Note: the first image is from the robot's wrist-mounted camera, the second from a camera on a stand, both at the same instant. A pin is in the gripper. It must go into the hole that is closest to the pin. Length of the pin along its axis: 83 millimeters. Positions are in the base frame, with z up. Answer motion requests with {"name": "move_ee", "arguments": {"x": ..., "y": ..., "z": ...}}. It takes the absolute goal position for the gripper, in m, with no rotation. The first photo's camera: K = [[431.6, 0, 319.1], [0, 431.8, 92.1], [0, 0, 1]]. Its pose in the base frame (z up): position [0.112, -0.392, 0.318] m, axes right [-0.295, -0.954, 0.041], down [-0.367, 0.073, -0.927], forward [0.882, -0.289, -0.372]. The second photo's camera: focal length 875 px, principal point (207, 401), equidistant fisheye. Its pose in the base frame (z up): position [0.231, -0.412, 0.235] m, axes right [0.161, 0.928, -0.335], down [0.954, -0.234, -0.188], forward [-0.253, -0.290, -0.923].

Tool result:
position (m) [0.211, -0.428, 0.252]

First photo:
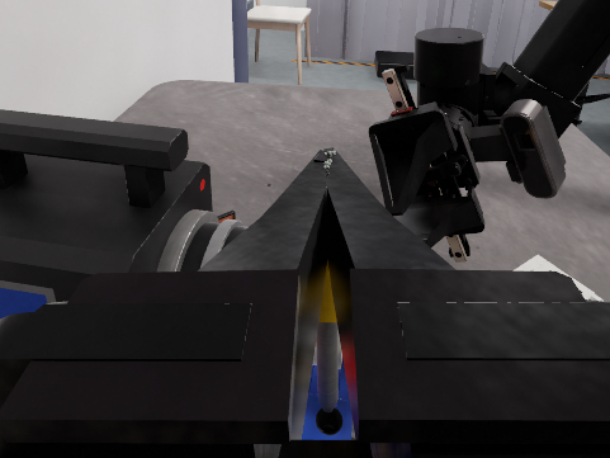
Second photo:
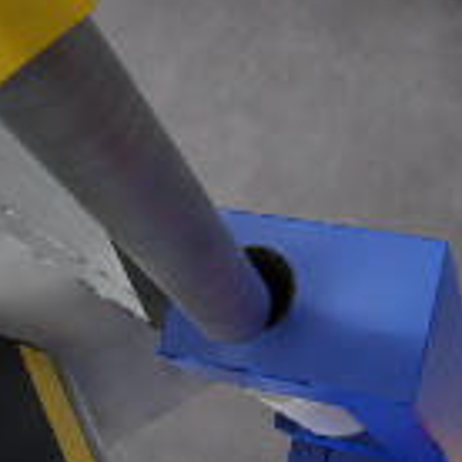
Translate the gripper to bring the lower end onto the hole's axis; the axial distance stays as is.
{"name": "move_ee", "arguments": {"x": 0.207, "y": -0.427, "z": 0.252}}
